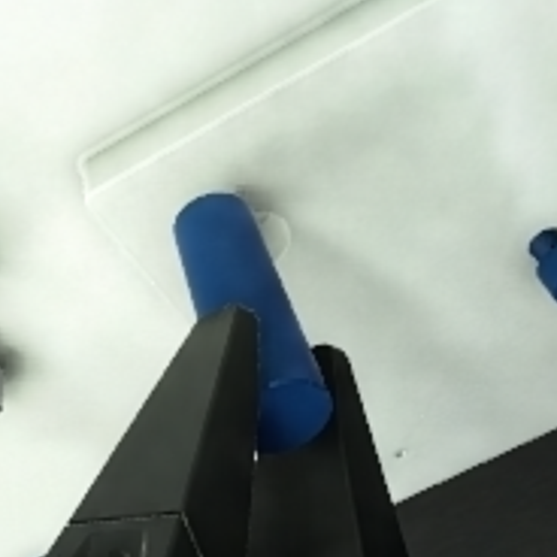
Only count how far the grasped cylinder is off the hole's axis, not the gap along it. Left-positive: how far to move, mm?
-6 mm
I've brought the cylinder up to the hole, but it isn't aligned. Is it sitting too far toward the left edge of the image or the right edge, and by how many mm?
The left edge, 6 mm
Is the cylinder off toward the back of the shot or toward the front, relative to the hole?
Toward the front
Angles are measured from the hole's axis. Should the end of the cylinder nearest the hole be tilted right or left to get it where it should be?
right
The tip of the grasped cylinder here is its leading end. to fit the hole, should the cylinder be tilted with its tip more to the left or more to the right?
right
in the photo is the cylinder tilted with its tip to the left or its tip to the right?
left
